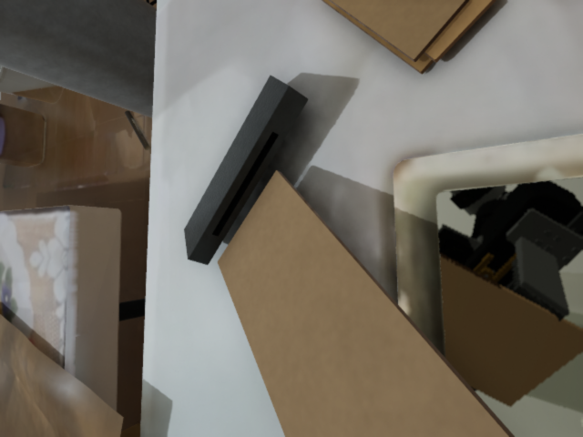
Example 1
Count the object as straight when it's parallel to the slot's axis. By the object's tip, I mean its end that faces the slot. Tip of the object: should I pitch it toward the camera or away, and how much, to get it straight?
Away, 5°
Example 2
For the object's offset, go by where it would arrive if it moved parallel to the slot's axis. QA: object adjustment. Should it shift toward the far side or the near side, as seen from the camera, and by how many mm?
Near side, 18.1 mm
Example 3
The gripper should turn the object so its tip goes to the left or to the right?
So the tip goes to the right.
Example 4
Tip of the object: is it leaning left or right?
Left.
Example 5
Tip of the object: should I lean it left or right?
Right.
